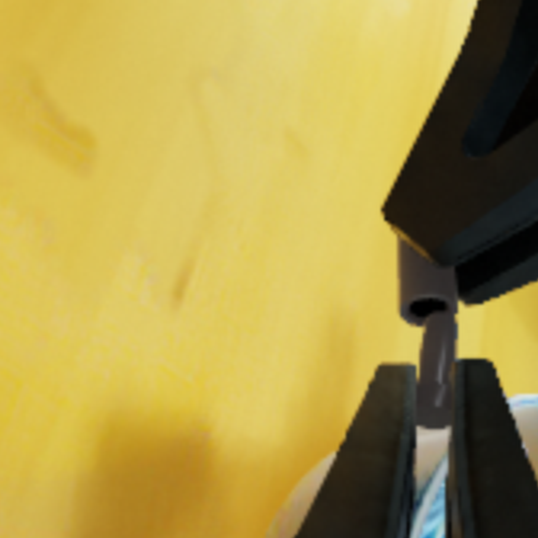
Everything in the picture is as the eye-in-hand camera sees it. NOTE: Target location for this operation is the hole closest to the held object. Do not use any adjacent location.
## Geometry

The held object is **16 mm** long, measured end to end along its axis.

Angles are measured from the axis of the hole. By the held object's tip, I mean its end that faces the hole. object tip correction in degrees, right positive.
-6
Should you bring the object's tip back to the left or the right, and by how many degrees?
The left, 6°
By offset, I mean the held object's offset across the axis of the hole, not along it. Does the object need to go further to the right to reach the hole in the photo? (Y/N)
N
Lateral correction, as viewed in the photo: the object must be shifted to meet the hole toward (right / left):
Left
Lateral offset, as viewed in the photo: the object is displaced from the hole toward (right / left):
Right
